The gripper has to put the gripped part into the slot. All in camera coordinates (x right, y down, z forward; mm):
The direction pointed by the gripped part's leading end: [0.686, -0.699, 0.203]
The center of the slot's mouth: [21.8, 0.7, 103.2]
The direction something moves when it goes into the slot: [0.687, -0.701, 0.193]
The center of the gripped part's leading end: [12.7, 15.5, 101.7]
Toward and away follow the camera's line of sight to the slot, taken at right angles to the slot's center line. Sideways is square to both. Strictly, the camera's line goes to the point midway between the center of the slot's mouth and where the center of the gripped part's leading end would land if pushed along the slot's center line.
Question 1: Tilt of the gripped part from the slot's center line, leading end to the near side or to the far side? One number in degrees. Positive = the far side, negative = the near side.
0.6
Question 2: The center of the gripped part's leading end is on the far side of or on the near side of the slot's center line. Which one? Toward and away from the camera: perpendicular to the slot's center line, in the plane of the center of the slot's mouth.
Far side
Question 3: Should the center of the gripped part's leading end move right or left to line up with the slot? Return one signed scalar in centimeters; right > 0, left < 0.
-0.3
